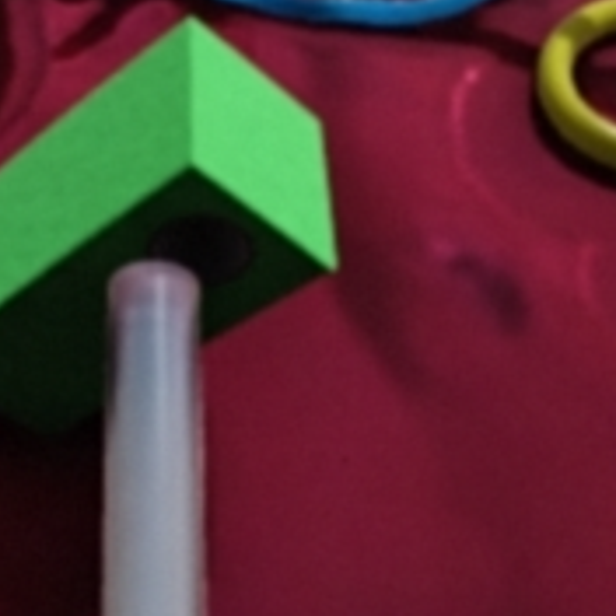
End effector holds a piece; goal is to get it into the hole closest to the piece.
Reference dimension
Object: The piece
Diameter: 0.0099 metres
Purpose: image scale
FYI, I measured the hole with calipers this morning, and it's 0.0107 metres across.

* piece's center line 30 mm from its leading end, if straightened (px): x=150, y=518
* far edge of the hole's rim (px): x=199, y=283
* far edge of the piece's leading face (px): x=154, y=311
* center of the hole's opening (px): x=200, y=252
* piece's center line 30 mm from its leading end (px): x=153, y=533
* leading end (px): x=153, y=287
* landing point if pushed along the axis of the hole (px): x=153, y=262
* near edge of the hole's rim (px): x=201, y=219

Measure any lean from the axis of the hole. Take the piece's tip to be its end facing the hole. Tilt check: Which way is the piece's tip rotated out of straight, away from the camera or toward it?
The tip is rotated 7° toward the camera.

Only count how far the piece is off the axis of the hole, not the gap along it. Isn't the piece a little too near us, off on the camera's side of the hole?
No

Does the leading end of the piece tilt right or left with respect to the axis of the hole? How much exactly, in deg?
left, 1°
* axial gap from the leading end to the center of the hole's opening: 3.8 mm
